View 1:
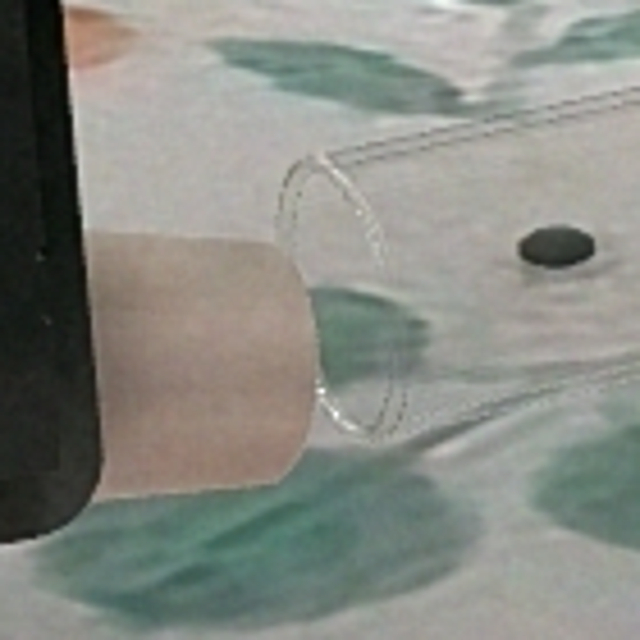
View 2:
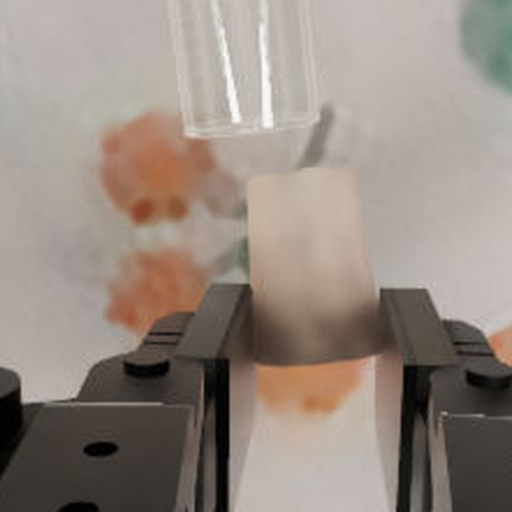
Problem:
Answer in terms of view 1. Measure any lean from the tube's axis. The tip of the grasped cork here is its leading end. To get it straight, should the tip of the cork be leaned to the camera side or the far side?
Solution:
Lean it 5° to the camera side.

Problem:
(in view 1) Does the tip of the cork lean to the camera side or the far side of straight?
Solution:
It leans to the far side, by 5°.

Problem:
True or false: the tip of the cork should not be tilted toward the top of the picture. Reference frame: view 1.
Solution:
False

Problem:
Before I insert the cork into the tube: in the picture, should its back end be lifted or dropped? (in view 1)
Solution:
Dropped

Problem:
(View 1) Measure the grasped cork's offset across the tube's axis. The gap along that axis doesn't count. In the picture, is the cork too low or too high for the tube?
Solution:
It's too low in the picture.

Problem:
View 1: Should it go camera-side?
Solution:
No.
